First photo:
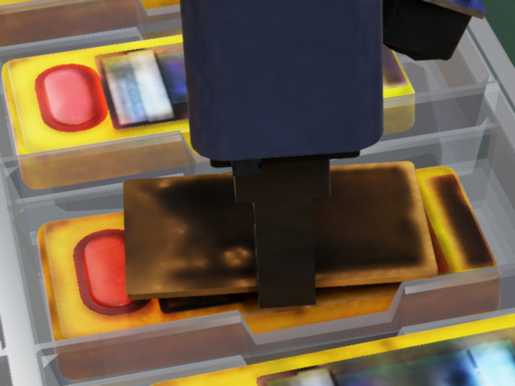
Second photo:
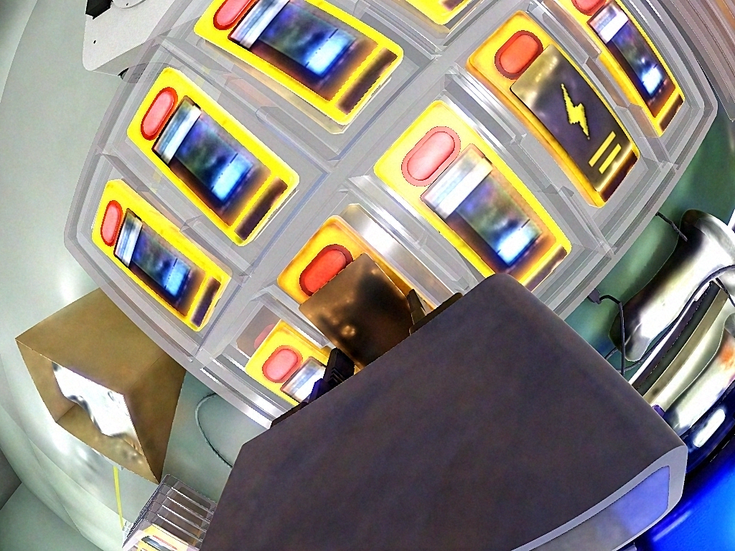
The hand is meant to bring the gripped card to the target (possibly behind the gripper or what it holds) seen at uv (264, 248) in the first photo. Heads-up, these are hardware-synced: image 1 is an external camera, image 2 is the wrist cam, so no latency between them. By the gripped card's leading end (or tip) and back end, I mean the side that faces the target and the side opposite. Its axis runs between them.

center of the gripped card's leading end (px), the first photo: (275, 230)
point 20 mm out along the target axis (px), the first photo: (262, 193)
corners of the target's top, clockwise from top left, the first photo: (35, 220), (453, 160), (505, 277), (55, 344)
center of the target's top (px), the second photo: (378, 317)
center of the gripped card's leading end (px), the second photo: (377, 330)
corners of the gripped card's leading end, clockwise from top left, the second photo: (297, 306), (365, 250), (452, 350), (387, 392)
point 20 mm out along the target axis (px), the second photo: (377, 333)
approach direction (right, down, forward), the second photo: [0.05, -0.34, 0.94]
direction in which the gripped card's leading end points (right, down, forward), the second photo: [0.03, -0.34, 0.94]
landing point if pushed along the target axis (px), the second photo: (378, 323)
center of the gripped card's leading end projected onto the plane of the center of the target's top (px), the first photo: (276, 253)
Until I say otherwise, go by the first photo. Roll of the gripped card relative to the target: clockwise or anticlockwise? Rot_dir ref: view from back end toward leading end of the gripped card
clockwise
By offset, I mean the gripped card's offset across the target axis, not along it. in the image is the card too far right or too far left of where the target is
too far right
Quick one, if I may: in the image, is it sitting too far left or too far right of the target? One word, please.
right
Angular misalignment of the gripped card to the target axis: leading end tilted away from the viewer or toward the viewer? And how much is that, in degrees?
toward, 0.7 degrees
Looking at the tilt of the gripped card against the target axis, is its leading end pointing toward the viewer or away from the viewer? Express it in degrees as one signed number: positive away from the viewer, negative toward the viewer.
-0.7
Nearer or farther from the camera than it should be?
nearer
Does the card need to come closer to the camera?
No.
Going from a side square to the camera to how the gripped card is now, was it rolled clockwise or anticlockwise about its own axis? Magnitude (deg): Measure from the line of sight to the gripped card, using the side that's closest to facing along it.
anticlockwise, 3.2 degrees
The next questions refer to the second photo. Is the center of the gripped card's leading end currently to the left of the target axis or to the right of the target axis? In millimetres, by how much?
left, 0.2 mm
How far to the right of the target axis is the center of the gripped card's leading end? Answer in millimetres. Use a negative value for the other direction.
-0.2
